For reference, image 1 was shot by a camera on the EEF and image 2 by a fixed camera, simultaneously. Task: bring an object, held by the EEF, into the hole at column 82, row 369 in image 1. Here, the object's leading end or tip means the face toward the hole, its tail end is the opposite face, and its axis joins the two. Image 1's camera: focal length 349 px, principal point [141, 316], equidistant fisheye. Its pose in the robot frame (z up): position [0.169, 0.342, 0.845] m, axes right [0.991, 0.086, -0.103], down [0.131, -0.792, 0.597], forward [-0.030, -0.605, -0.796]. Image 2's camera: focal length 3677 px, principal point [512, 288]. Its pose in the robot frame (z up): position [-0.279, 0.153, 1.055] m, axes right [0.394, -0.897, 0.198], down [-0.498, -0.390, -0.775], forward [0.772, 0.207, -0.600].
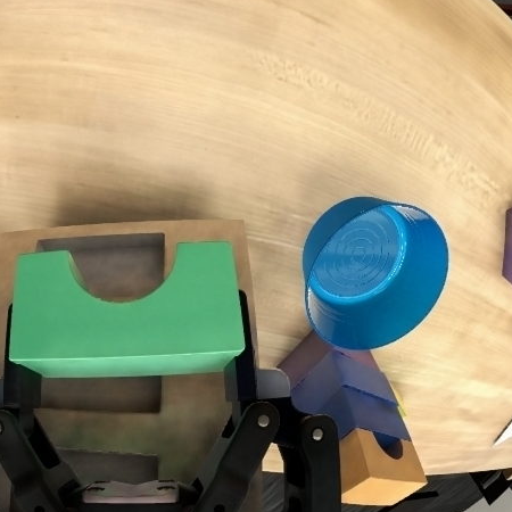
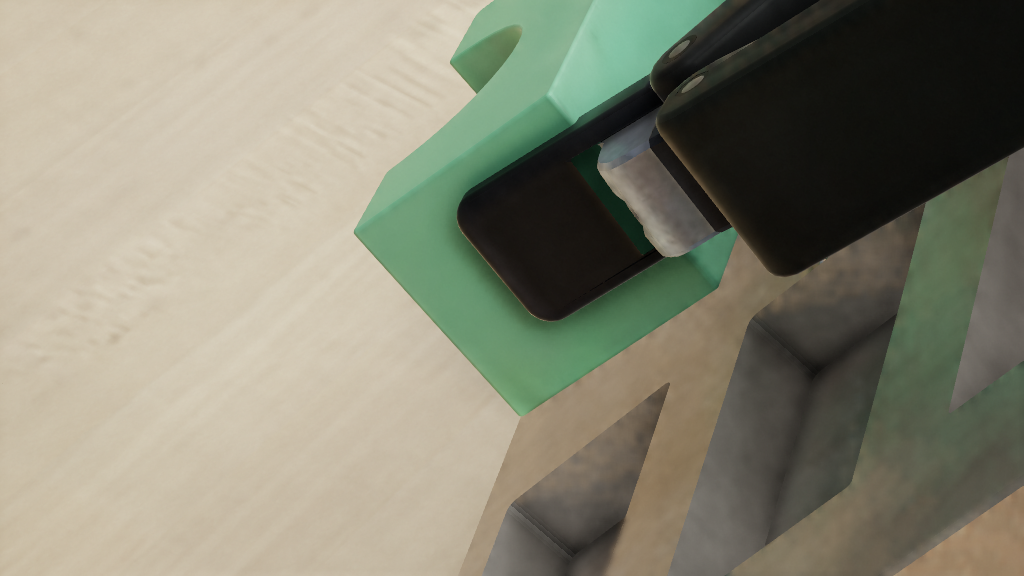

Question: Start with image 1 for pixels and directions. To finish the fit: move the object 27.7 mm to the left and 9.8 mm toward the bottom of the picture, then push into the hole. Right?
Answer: No. Tilt the object's tail end 3° to the left and 6° toward the top of the picture, pivoting on its leading end. Twist it 4° clockwise, as seen from its tail end. Then make that move, and push it straight in.

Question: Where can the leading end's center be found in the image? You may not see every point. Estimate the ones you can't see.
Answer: [132, 330]

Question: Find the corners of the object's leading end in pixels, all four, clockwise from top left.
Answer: [49, 293], [217, 283], [225, 372], [45, 378]

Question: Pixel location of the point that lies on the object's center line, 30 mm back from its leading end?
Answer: [123, 306]

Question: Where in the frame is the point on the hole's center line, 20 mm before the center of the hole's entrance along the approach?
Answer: [68, 356]

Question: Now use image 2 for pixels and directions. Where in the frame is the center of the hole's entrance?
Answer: [797, 394]

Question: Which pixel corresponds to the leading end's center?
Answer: [671, 233]

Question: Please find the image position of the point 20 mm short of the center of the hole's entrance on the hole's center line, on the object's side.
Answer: [697, 305]

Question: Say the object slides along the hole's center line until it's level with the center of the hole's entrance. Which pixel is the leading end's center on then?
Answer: [777, 327]

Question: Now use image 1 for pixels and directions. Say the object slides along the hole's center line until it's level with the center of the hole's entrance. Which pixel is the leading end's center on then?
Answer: [139, 348]

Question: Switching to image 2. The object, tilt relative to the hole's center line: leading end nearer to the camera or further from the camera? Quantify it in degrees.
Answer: 0°

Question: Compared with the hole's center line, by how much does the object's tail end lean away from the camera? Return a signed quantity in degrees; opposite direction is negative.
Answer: 0
